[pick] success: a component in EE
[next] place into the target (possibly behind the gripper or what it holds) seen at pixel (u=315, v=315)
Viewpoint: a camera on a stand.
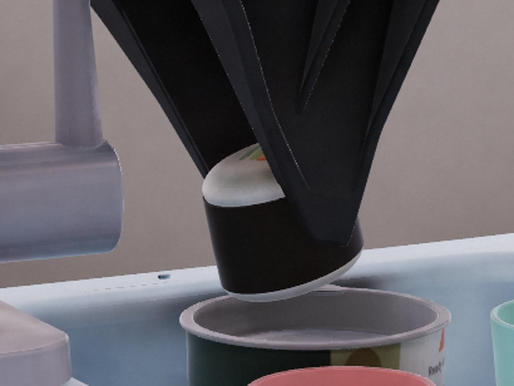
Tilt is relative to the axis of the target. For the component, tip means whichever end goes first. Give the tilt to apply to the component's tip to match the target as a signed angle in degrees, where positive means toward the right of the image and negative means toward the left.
-12°

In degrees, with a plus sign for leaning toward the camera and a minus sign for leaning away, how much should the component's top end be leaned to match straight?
-9°

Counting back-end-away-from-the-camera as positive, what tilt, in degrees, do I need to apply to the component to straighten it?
9 degrees

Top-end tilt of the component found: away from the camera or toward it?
The top end is tilted 9° toward the camera.

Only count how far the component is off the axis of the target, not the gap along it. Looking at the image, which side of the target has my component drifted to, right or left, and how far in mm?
Left, 4.6 mm
